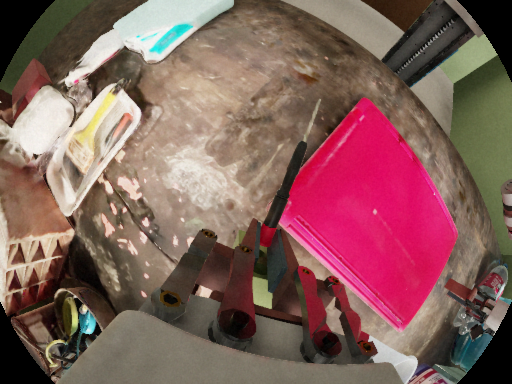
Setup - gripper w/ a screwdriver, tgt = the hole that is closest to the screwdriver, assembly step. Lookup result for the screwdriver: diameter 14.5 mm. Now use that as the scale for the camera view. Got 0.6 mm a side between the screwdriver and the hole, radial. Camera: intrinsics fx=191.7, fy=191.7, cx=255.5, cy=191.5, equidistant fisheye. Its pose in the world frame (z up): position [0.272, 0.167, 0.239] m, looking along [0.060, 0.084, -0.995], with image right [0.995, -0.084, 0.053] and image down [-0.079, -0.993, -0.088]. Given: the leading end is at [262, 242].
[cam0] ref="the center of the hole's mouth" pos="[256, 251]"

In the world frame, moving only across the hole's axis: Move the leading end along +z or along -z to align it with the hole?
-z
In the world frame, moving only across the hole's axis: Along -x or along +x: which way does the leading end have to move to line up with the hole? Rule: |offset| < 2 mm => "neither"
neither
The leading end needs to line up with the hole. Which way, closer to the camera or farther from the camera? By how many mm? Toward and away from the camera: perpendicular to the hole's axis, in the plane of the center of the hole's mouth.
Farther, 3.0 mm
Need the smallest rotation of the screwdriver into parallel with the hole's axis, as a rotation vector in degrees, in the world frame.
[0, 0, 1]
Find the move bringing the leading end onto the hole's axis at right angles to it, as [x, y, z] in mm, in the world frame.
[-0.7, 1.1, -3.2]
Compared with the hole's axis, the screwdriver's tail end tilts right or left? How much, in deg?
Right, 1°
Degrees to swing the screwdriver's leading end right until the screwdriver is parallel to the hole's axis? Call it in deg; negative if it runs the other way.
1
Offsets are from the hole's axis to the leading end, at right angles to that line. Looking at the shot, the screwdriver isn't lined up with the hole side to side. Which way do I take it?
Left
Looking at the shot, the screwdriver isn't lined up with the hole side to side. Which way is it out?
Right
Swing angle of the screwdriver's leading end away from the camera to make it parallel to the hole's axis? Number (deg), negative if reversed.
1
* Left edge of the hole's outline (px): [247, 248]
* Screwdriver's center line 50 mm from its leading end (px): [287, 184]
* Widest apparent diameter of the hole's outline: 19 px
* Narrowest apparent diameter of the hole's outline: 8 px
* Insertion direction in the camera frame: [-0.35, 0.93, 0.13]
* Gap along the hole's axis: 10.8 mm
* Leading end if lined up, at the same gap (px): [261, 240]
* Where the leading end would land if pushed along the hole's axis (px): [257, 254]
